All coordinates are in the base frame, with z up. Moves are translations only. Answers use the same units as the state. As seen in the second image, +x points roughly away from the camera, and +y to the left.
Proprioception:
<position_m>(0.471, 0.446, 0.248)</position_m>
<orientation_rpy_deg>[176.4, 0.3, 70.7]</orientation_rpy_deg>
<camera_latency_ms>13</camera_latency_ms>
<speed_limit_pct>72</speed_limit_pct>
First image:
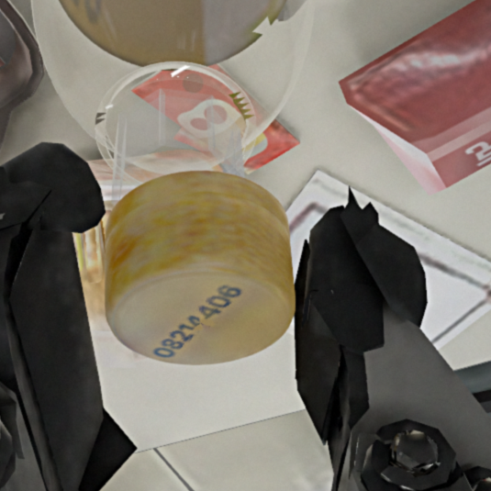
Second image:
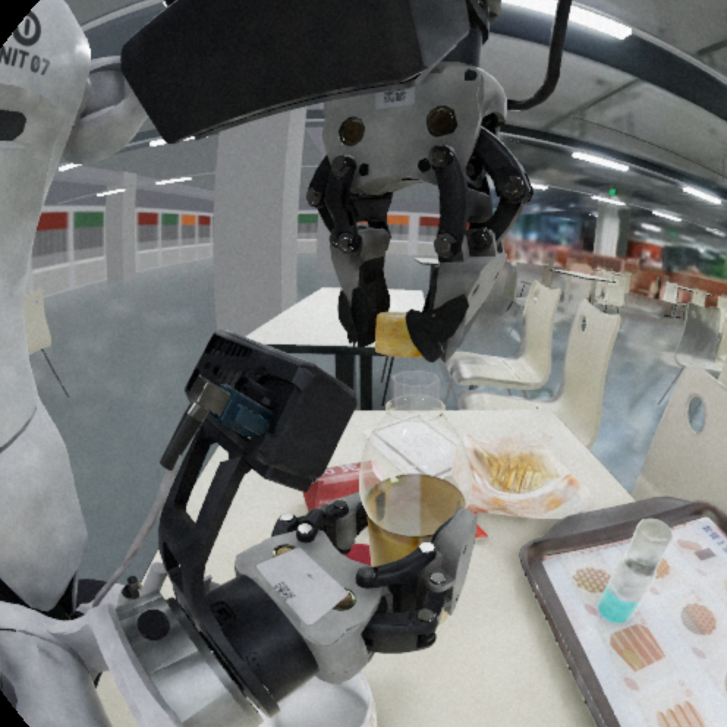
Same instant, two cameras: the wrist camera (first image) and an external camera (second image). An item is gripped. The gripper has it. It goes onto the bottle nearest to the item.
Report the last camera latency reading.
13 ms
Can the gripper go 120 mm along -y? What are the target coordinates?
(0.471, 0.326, 0.248)
